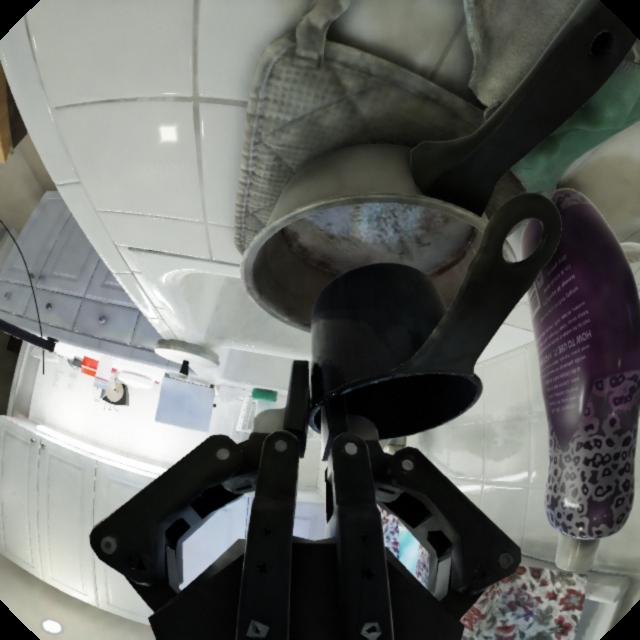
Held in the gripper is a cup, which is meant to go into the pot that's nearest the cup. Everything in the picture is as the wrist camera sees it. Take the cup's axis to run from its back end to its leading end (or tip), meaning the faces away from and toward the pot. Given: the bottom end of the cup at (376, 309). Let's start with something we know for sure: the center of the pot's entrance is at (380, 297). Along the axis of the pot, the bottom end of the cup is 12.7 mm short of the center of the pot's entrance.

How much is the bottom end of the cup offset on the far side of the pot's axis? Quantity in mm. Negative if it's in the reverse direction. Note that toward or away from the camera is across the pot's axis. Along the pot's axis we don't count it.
-10.0

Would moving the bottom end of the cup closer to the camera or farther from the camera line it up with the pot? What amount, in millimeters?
10.0 mm farther

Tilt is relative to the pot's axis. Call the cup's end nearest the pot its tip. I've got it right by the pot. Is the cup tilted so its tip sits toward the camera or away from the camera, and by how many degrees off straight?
Tip away from the camera, 16°

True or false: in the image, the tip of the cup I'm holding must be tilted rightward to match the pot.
True

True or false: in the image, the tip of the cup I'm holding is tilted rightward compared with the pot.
False
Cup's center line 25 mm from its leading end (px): (384, 347)
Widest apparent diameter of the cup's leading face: 123 px
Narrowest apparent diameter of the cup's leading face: 82 px
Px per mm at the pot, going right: 1.7
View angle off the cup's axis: 50°
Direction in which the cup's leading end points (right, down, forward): [-0.04, -0.77, 0.64]
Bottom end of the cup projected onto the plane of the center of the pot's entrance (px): (376, 289)
